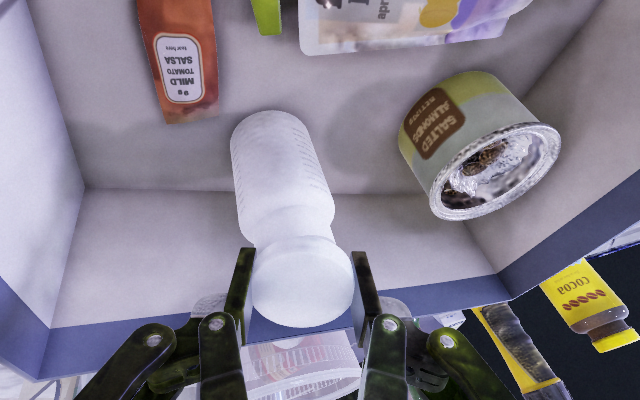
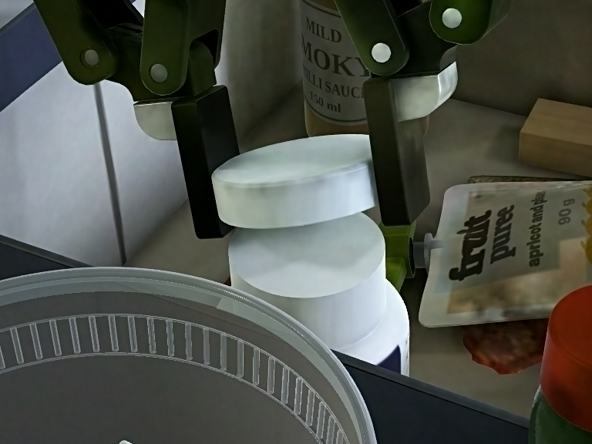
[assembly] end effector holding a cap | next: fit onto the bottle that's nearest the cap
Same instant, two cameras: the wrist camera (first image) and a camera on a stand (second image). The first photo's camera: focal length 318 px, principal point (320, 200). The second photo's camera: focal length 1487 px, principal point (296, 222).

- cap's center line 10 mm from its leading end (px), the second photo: (301, 163)
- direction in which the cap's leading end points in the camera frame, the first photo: [-0.04, -0.52, 0.85]
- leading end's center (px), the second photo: (308, 200)
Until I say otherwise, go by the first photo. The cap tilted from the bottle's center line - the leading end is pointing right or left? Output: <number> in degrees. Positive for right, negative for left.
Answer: 10
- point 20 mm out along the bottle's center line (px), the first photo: (307, 296)
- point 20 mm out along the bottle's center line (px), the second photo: (303, 184)
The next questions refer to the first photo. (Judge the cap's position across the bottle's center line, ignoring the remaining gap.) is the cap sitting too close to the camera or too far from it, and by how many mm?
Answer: too close to the camera, 4.6 mm
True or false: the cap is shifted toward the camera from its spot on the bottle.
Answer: True
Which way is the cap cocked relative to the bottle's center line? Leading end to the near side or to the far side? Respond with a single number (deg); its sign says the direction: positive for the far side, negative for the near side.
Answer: 20
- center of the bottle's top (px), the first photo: (298, 259)
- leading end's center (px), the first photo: (302, 275)
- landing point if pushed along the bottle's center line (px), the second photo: (309, 235)
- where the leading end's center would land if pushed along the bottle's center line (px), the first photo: (297, 254)
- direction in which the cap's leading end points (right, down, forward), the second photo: [0.17, 0.95, 0.27]
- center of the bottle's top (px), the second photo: (306, 246)
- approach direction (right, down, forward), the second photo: [0.04, 0.80, 0.60]
